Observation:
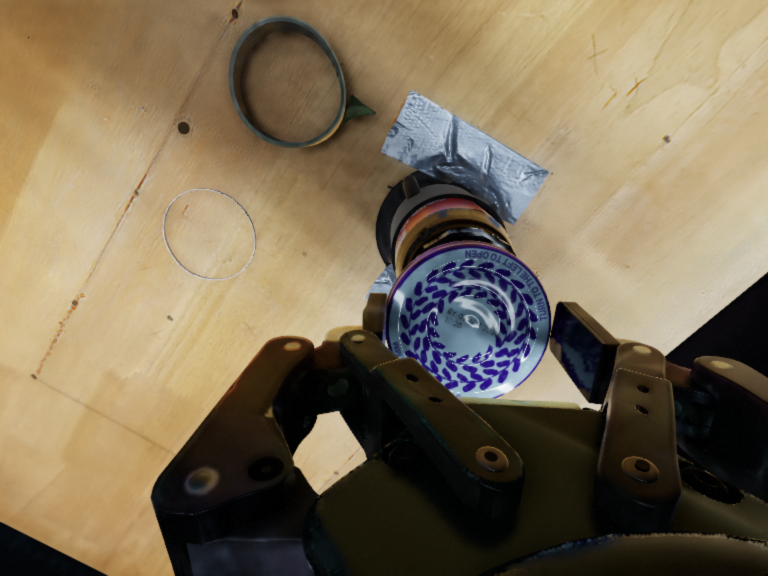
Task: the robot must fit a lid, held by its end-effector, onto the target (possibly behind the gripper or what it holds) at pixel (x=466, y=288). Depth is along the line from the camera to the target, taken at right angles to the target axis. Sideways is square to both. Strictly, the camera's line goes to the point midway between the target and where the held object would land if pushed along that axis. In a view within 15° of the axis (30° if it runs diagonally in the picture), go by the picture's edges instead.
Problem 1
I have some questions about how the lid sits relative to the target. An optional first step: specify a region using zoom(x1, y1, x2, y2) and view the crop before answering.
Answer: zoom(300, 160, 610, 470)
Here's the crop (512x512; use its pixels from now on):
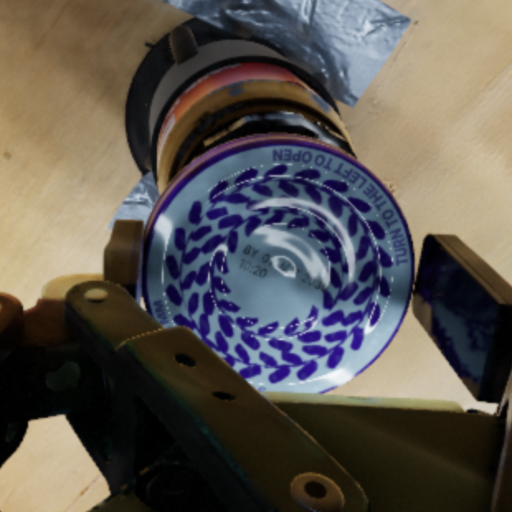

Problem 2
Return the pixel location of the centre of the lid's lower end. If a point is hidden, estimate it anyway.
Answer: [271, 266]

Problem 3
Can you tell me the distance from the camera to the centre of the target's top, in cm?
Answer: 20.8 cm

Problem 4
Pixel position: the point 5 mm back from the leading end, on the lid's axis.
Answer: [274, 272]

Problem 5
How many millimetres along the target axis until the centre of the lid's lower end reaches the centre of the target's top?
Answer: 42.5 mm

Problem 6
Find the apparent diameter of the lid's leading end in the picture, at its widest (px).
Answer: 268 px

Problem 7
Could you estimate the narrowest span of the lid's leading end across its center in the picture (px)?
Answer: 254 px

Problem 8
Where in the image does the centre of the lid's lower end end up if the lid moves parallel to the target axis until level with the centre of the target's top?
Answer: [249, 209]

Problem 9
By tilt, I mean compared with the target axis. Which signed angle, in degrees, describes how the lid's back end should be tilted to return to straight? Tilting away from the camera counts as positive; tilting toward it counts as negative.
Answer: +8°

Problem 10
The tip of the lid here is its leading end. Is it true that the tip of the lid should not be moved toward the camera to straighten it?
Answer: No

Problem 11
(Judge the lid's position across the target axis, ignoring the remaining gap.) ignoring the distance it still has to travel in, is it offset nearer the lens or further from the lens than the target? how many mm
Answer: nearer the lens, 4.1 mm

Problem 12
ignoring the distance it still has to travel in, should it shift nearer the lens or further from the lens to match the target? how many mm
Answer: further from the lens, 4.1 mm

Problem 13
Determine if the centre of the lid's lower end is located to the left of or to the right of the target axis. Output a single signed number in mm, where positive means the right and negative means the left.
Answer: -6.5

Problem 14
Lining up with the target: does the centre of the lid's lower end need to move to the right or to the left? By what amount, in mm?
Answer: Right, 6.5 mm

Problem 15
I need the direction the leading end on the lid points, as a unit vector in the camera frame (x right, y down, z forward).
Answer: [0.02, -0.18, 0.98]

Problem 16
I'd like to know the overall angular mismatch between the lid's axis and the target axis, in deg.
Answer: 9 degrees
